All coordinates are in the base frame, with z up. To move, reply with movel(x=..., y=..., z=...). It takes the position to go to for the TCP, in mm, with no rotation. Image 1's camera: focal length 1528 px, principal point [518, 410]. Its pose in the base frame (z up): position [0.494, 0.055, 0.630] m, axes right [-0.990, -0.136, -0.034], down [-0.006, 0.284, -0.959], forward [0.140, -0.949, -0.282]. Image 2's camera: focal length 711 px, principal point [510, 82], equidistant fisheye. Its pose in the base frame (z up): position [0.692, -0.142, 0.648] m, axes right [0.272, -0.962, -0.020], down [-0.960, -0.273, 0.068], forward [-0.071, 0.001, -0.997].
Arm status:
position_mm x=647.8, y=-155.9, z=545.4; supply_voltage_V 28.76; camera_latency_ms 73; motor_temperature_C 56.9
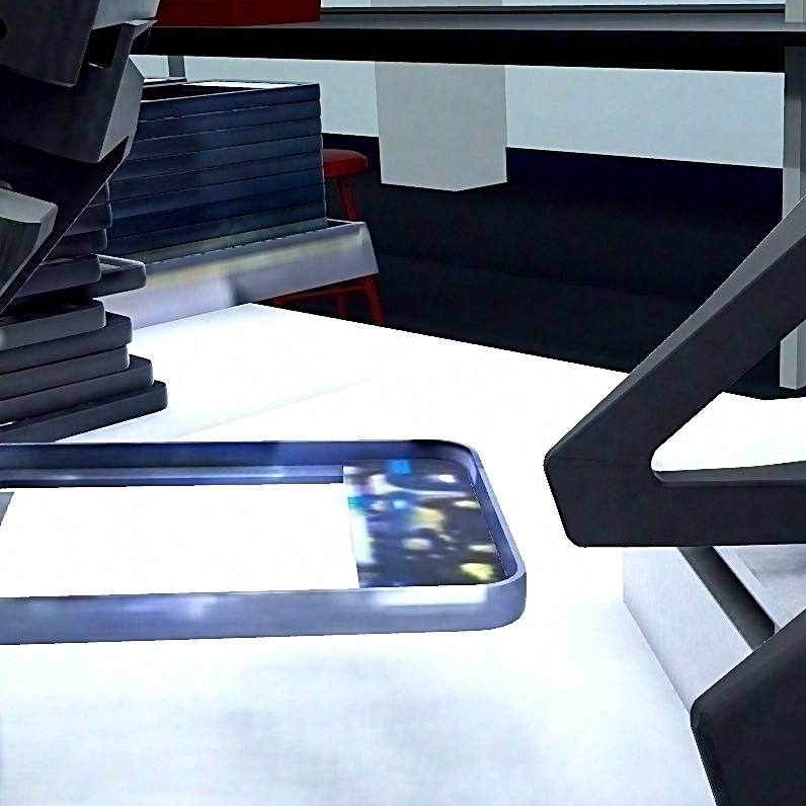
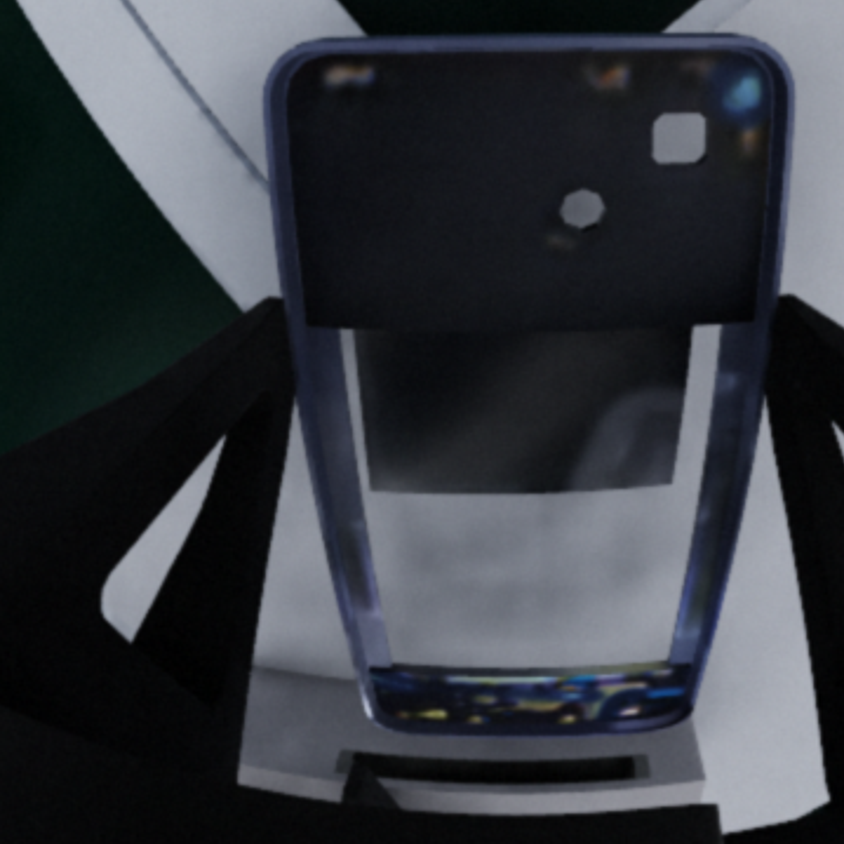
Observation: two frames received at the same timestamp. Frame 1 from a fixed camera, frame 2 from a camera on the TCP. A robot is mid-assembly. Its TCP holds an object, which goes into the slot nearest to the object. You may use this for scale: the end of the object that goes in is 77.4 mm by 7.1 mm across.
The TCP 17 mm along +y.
movel(x=647.8, y=-138.9, z=545.4)
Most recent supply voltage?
28.76 V
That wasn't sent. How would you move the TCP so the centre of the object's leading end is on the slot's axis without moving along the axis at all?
movel(x=644.5, y=-145.3, z=540.5)
